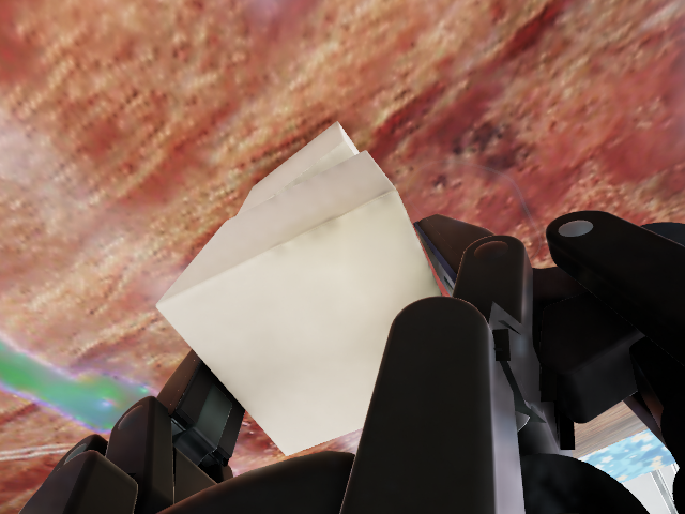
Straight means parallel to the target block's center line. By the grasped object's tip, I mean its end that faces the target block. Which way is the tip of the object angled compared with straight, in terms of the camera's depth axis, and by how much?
Away from the camera, 4°
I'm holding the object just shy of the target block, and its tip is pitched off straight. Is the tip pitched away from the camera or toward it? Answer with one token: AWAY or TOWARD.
AWAY
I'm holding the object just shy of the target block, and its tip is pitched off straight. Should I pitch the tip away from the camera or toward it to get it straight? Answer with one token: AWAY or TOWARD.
TOWARD
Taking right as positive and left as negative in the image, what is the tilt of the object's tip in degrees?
2°
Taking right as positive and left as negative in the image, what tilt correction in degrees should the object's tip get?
-2°
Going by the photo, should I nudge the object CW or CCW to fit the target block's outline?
Nudge it 10° CCW.
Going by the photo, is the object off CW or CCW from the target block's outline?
It's off 10° CW.
